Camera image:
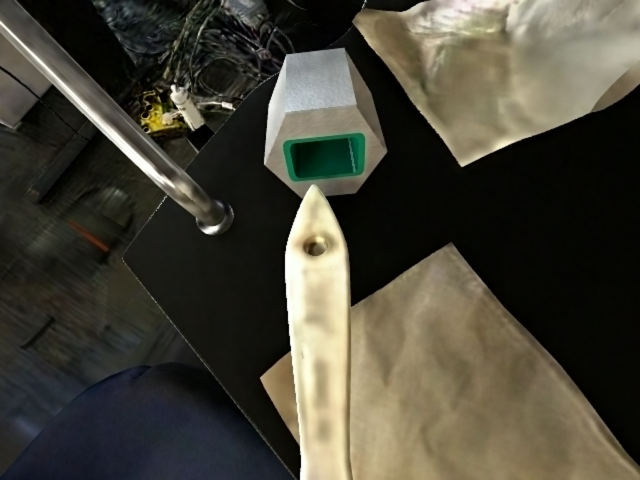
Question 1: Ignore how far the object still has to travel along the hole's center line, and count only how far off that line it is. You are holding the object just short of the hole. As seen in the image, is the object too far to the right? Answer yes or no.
No

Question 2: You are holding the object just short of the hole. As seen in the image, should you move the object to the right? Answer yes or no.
Yes

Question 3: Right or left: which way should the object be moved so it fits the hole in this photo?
right

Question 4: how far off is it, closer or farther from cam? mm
farther, 9 mm

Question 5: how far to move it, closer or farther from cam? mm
closer, 9 mm
